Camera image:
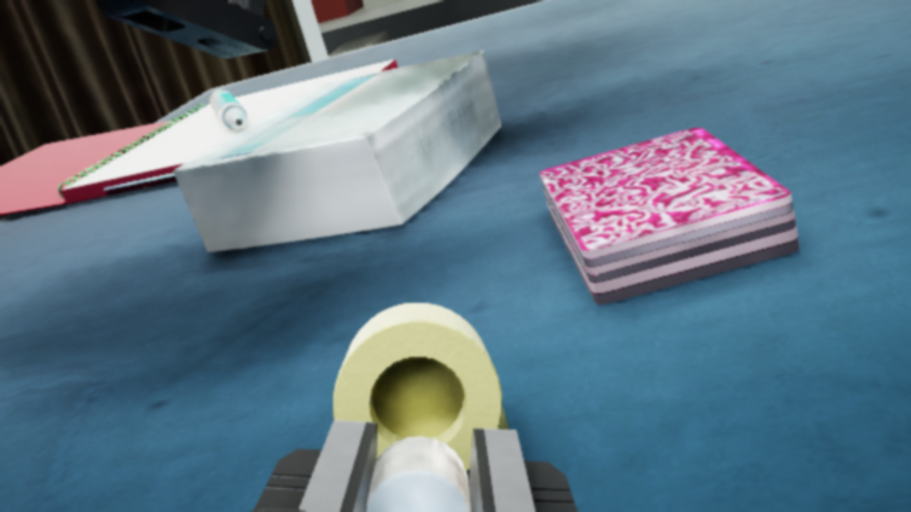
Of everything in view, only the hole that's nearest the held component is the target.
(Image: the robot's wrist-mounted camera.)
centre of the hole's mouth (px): [418, 404]
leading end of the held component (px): [418, 483]
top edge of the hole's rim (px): [417, 356]
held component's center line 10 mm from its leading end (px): [417, 505]
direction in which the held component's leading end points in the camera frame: [-0.02, -0.11, 0.99]
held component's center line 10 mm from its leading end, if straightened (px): [419, 503]
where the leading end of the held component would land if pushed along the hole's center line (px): [417, 432]

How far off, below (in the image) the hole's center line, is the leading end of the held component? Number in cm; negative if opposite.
0.54

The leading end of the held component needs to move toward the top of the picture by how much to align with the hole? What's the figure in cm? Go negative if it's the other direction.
0.54

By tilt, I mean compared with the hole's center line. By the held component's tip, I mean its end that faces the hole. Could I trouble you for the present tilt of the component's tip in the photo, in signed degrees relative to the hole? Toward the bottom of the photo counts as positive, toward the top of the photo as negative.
-2°

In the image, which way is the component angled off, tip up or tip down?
Tip up
